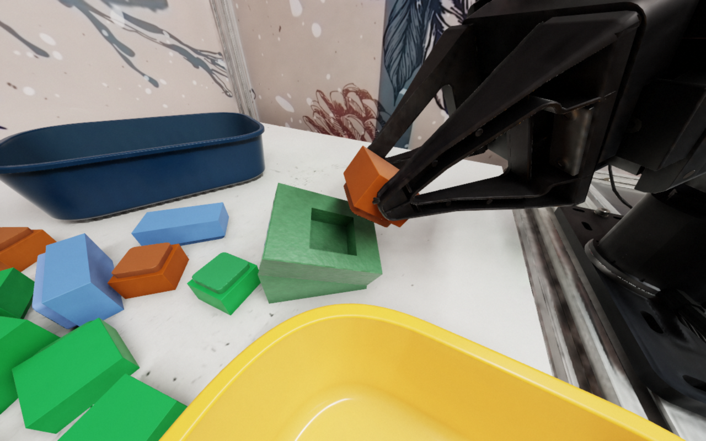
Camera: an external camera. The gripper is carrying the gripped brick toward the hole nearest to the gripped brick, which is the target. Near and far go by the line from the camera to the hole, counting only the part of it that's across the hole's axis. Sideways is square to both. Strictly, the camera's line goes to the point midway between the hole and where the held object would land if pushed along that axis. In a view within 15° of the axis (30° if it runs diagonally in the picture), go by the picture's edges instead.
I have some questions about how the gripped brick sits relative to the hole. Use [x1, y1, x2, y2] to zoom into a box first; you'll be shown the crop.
[230, 120, 420, 310]
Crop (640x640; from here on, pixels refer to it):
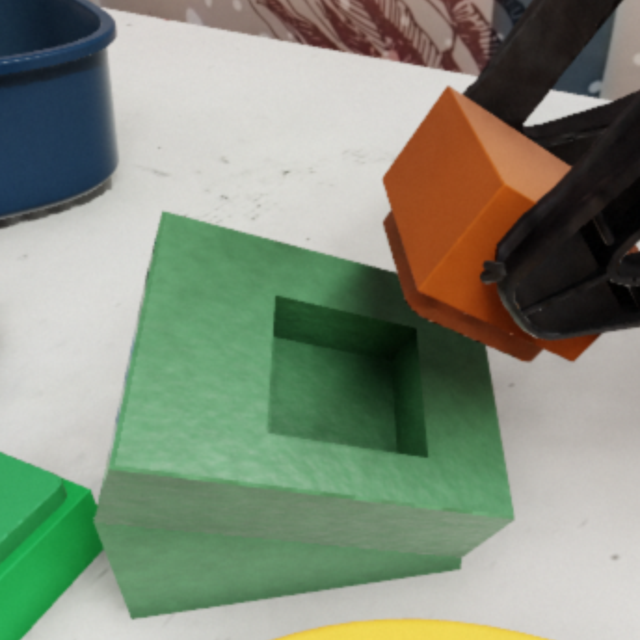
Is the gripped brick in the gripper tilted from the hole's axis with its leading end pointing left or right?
left
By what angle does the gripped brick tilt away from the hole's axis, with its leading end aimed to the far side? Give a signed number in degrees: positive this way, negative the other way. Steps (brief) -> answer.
If it were straight, the gripped brick would be seen about 50° from end-on
It's seen about 68° from end-on
Its tail end leans 68 - 50 = 18° to the far side, so its leading end points to the near side
Answer: -18
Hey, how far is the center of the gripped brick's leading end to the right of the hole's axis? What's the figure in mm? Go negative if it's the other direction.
6.7
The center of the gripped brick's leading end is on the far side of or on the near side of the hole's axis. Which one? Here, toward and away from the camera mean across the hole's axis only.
near side
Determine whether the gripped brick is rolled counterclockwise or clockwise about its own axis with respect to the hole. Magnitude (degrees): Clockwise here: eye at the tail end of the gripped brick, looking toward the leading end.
0 degrees
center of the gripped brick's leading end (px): (455, 290)
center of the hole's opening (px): (349, 374)
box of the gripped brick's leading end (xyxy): [378, 215, 536, 368]
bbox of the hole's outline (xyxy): [266, 295, 428, 458]
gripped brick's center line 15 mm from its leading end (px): (512, 223)
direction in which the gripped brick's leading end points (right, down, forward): [-0.57, 0.68, 0.46]
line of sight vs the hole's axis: 40 degrees
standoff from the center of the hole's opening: 38.5 mm
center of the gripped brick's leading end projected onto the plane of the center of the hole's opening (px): (368, 403)
